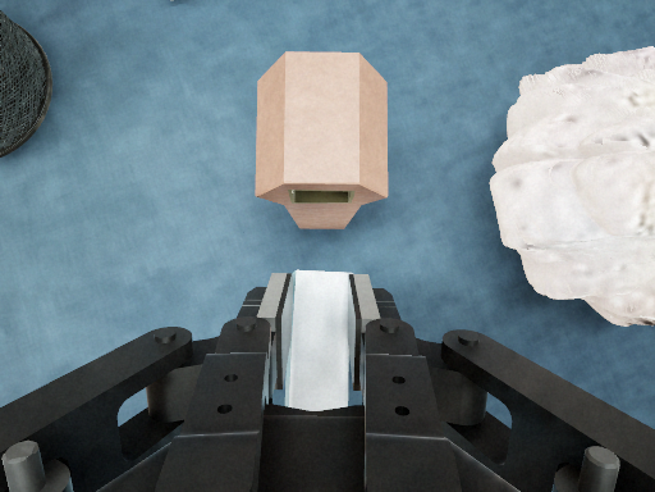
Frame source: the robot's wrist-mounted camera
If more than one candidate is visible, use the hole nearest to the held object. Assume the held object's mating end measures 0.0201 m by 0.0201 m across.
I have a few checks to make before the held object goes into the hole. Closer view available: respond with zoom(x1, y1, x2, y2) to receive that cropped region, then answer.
zoom(150, 150, 450, 450)
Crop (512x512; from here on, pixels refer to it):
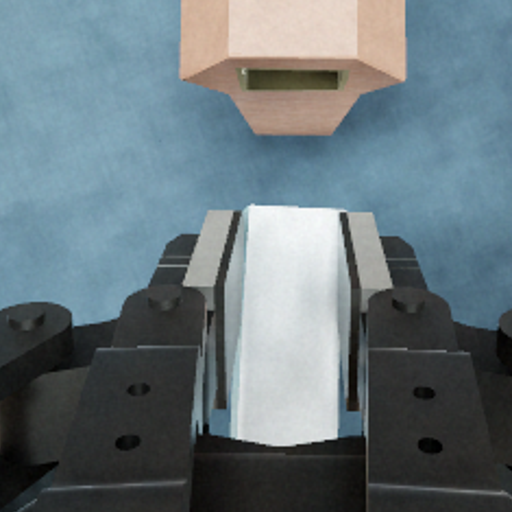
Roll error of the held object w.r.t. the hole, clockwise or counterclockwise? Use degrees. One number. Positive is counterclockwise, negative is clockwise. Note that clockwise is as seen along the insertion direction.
-11
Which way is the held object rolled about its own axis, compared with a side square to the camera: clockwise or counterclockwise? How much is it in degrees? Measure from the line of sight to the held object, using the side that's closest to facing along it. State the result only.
Clockwise, 10°
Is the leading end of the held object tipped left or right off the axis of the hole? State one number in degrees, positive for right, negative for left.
0
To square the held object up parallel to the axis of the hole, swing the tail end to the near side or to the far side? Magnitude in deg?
Far side, 12°
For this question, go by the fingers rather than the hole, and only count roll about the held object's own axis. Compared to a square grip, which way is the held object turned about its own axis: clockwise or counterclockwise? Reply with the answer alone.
Clockwise
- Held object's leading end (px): (290, 211)
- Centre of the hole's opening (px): (292, 80)
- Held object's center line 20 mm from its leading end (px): (289, 308)
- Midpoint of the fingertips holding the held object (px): (289, 271)
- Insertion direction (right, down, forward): [0.00, -0.99, 0.11]
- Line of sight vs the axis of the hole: 78°
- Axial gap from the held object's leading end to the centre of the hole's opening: 27.9 mm
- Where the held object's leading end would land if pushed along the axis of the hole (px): (291, 80)
